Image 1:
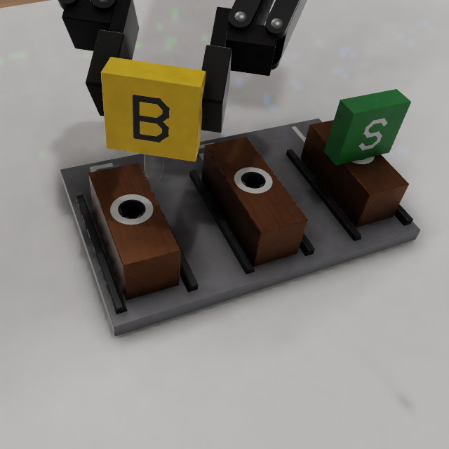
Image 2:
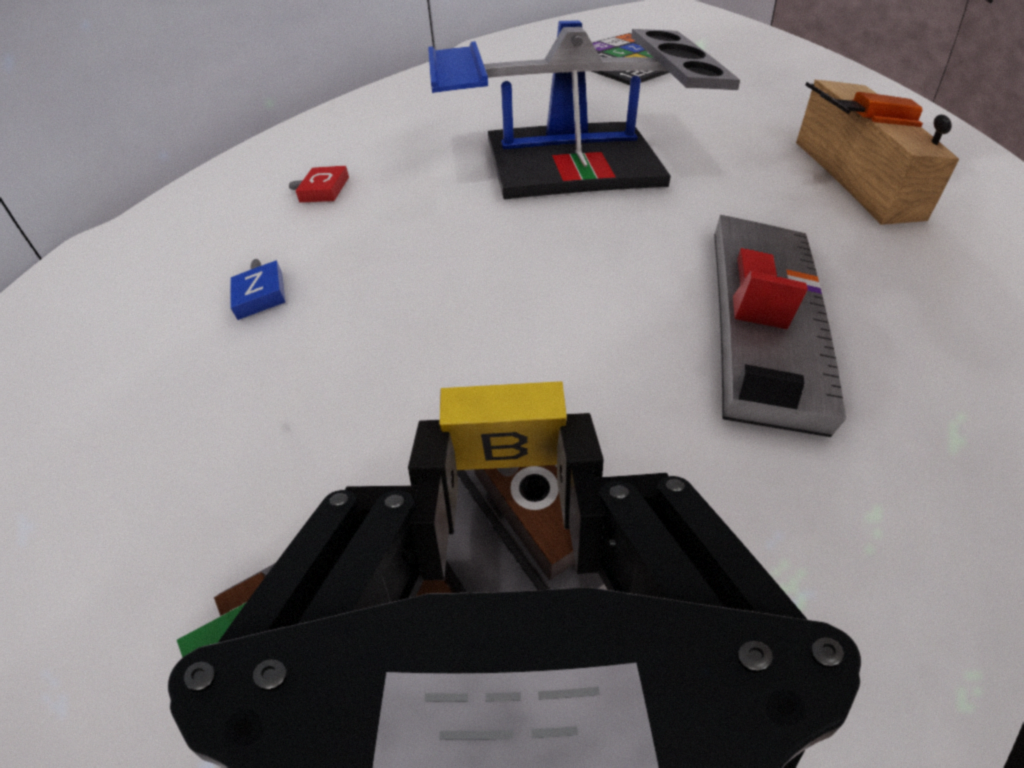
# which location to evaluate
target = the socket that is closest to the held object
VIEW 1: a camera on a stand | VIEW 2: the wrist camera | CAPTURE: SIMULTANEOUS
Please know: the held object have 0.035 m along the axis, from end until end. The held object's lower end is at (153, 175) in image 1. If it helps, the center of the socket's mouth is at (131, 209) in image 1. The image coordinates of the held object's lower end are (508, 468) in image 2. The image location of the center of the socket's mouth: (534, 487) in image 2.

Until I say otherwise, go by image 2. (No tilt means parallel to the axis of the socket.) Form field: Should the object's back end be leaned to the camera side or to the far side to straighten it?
The back end should be leaned 3.0° to the far side.

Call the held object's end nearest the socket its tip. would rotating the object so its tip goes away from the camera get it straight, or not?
no

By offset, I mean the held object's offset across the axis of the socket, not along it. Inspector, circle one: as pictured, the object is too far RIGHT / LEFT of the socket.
Left

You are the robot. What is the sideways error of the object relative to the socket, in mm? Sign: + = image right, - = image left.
-7.2 mm

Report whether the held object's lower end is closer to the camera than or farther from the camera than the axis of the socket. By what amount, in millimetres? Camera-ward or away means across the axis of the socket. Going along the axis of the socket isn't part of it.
Closer, 1.1 mm

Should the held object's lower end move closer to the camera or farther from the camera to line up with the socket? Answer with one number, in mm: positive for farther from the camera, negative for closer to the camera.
+1.1
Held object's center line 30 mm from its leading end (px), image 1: (154, 88)
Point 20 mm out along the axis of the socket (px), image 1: (129, 162)
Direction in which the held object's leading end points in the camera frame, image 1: [-0.10, 0.71, 0.69]
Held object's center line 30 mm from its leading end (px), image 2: (503, 413)
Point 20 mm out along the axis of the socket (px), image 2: (535, 456)
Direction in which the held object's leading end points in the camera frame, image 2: [0.03, 0.54, 0.84]
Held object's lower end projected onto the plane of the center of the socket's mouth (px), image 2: (509, 491)
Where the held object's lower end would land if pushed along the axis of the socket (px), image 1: (154, 210)

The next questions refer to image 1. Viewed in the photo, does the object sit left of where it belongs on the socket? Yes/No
No

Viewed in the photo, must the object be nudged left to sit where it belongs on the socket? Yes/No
Yes
